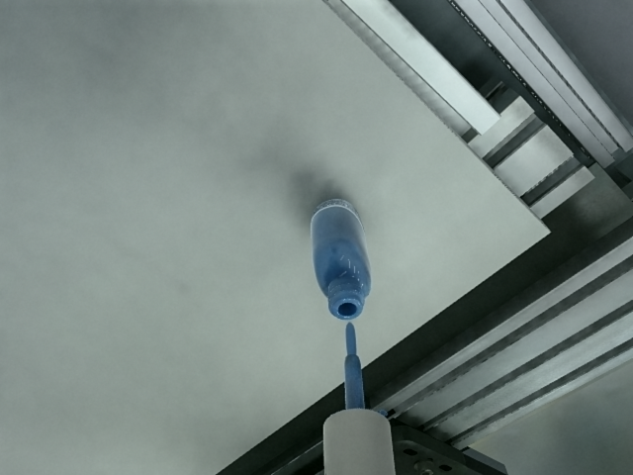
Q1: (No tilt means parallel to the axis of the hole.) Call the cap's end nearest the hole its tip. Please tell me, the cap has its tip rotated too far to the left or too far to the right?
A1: Too far to the right.
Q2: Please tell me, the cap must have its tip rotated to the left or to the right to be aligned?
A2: To the left.
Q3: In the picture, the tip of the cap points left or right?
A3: right
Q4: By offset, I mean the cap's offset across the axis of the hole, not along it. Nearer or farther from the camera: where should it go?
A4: farther
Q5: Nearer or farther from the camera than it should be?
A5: nearer
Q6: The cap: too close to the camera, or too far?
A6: Too close
